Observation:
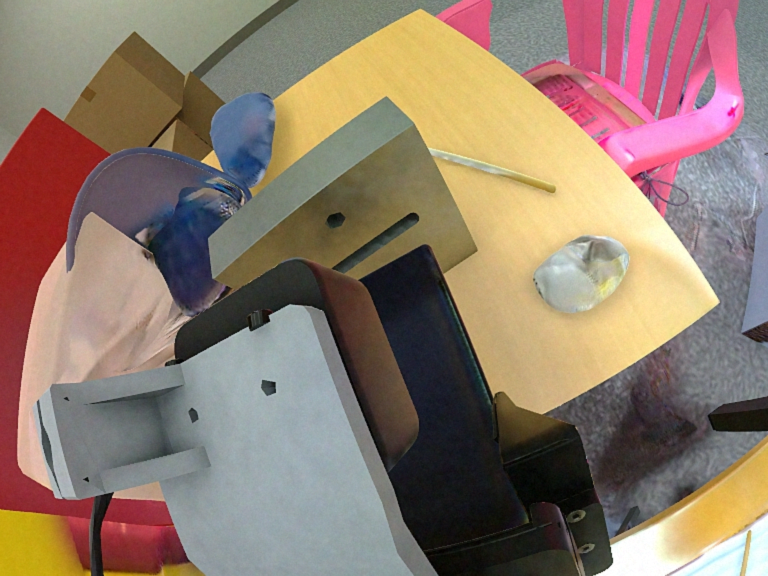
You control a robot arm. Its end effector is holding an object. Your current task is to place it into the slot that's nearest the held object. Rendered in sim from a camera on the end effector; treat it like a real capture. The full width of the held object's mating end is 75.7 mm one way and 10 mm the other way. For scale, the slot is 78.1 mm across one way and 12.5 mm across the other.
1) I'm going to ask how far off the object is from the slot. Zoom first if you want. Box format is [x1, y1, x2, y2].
[130, 126, 580, 576]
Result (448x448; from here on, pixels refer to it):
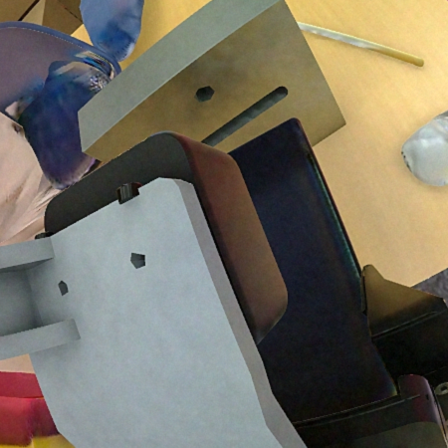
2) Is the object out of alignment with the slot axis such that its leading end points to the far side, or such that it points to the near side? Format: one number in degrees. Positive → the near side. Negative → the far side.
-9.1
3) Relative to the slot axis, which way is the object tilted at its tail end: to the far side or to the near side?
near side
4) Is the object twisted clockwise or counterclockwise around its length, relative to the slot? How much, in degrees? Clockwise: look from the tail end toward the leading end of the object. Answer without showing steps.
clockwise, 0.3°
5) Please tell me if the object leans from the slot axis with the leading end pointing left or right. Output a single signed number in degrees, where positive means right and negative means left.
8.8
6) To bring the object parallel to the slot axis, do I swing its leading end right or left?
left
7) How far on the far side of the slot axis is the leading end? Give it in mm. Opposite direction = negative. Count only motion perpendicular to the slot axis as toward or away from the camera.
2.0
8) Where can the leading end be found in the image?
(244, 146)
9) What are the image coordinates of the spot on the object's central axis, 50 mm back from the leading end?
(262, 214)
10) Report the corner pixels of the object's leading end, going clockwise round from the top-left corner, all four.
(193, 170), (294, 114), (299, 122), (200, 176)
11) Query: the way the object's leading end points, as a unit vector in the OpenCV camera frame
[-0.21, -0.74, 0.64]
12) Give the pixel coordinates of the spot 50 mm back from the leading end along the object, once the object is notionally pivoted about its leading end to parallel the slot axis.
(279, 214)
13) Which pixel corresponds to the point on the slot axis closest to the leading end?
(246, 143)
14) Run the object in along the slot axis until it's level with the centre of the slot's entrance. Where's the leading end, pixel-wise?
(234, 126)
